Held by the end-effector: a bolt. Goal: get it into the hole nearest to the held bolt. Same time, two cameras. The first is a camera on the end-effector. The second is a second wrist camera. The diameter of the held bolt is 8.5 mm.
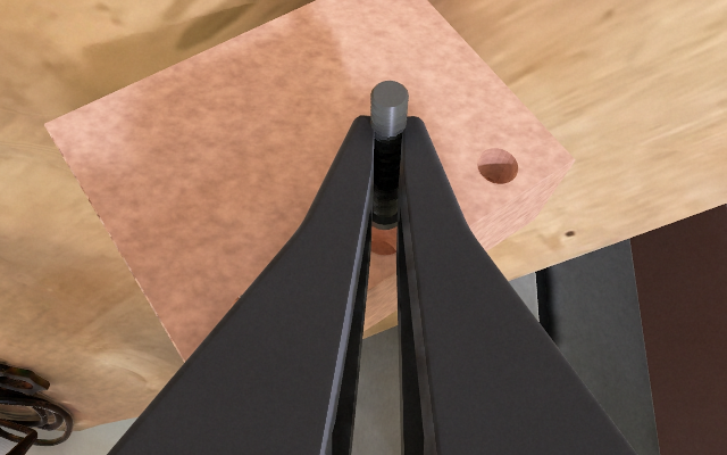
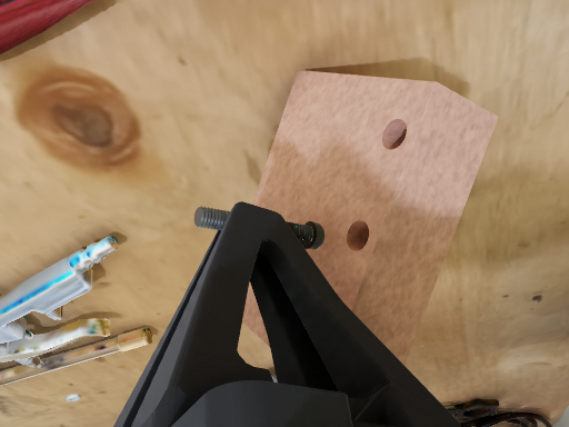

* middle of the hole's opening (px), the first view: [383, 234]
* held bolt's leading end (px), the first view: [384, 214]
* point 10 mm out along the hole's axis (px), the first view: [388, 215]
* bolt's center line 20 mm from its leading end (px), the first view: [386, 164]
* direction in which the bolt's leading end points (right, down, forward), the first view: [0.01, 0.43, 0.90]
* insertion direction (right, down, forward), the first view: [-0.08, 0.44, 0.90]
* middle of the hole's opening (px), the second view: [357, 235]
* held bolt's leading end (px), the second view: [318, 236]
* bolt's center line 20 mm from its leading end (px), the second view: [263, 227]
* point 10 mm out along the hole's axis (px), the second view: [335, 229]
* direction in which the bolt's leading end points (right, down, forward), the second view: [0.83, 0.16, 0.53]
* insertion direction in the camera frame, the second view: [0.79, 0.22, 0.57]
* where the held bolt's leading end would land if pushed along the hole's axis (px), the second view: [357, 246]
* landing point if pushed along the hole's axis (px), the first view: [376, 248]
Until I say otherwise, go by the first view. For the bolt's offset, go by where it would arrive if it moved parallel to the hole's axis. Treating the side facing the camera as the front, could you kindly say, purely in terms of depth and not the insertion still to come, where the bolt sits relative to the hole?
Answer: In front of it
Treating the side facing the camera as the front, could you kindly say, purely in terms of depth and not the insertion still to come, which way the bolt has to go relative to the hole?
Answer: Toward the back
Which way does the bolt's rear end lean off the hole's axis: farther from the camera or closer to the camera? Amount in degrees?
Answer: 2° closer
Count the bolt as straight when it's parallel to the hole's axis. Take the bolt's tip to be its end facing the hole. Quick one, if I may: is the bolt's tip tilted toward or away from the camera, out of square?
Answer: Away
